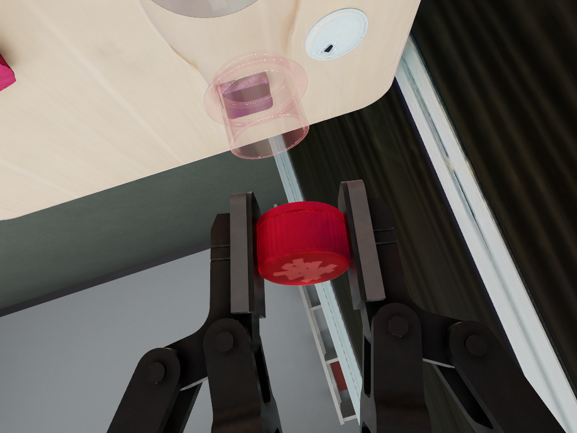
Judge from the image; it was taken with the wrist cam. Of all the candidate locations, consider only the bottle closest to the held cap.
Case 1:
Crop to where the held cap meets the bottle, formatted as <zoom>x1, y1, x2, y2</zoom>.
<zoom>170, 70, 420, 320</zoom>
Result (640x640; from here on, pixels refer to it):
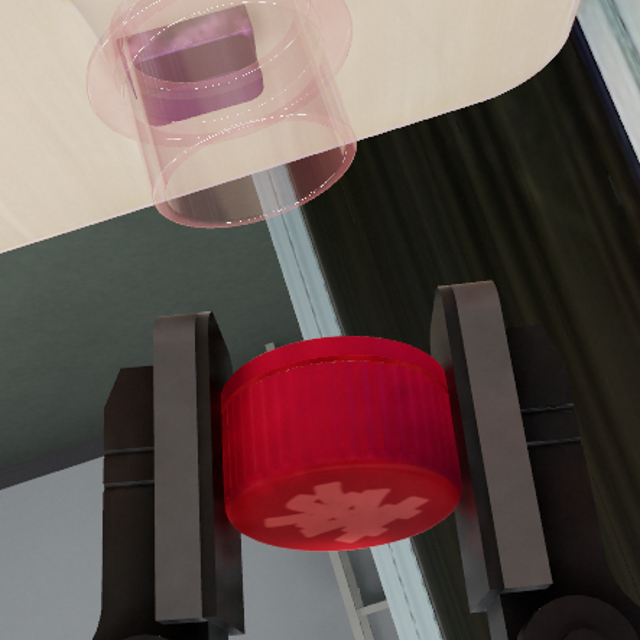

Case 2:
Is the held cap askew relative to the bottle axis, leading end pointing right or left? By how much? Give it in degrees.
11 degrees right

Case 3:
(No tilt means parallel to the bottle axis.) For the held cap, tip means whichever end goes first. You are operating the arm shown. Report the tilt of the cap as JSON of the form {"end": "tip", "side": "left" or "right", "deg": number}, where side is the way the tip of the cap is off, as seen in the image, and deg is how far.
{"end": "tip", "side": "right", "deg": 11}

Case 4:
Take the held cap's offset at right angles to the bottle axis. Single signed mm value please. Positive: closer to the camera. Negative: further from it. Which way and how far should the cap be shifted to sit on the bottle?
18

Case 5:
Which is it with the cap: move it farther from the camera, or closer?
Move it closer to the camera, 18 mm.

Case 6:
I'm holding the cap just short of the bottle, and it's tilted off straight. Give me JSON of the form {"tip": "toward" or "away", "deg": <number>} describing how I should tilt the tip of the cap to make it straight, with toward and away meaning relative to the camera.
{"tip": "toward", "deg": 17}

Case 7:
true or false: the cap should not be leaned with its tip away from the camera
true
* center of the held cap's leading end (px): (334, 396)
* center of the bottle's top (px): (256, 177)
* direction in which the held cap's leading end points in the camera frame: [-0.07, -0.86, 0.51]
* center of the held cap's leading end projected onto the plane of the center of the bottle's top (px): (281, 232)
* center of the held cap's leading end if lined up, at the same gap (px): (316, 365)
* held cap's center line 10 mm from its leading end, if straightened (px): (357, 469)
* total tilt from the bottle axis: 20 degrees
